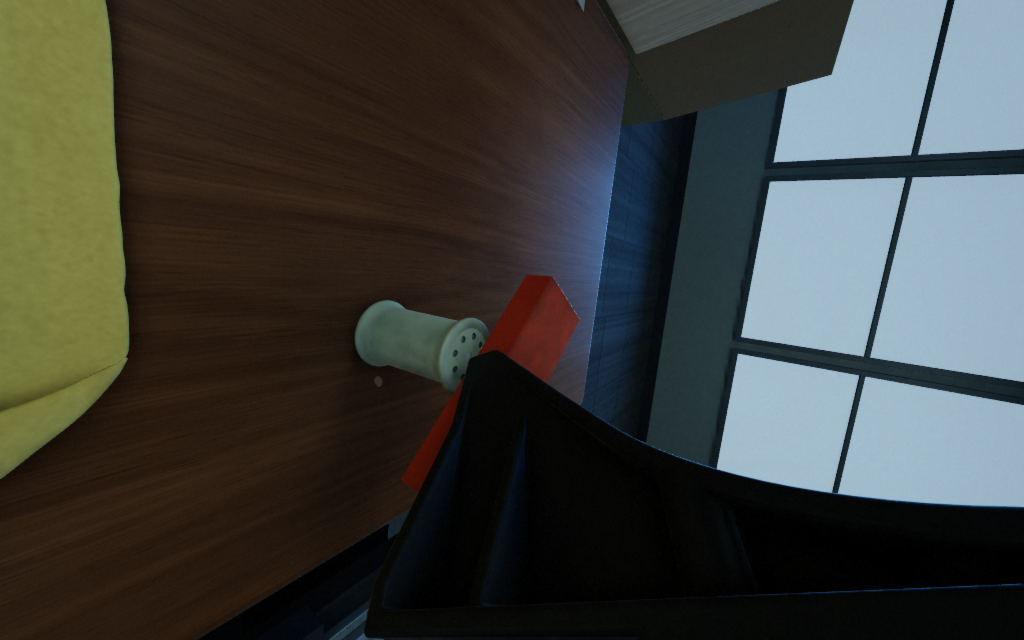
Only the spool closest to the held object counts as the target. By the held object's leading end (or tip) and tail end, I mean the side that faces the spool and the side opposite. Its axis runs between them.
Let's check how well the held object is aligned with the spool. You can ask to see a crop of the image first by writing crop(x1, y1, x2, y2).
crop(280, 260, 590, 570)
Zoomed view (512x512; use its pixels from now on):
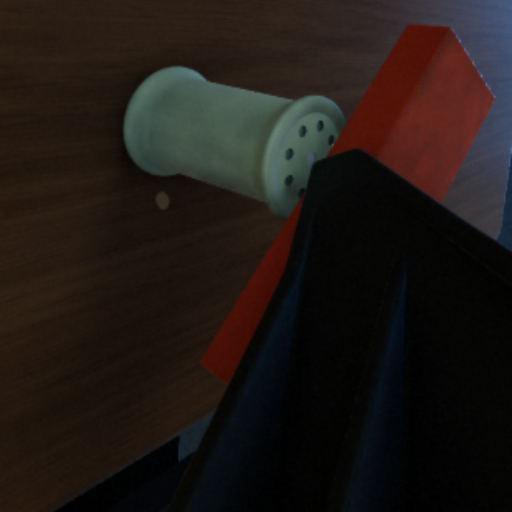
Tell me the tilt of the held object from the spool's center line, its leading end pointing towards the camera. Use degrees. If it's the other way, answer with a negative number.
-9
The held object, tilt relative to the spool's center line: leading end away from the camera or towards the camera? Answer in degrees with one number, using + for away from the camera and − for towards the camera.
9
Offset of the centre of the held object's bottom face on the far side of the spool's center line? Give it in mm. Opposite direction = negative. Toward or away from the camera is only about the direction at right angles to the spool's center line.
9.0
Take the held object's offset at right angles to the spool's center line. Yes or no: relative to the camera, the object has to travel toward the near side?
Yes
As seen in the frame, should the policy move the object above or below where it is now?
Above
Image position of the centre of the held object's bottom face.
[348, 203]
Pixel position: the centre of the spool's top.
[311, 159]
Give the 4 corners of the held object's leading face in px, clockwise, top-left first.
[407, 22], [454, 91], [282, 403], [197, 362]
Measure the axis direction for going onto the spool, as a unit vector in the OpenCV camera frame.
[-0.83, -0.16, 0.54]
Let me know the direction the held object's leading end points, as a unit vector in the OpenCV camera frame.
[-0.74, -0.13, 0.67]
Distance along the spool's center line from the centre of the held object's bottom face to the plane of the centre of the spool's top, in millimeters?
7.0 mm
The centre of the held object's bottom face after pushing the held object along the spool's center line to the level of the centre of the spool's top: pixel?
[324, 196]
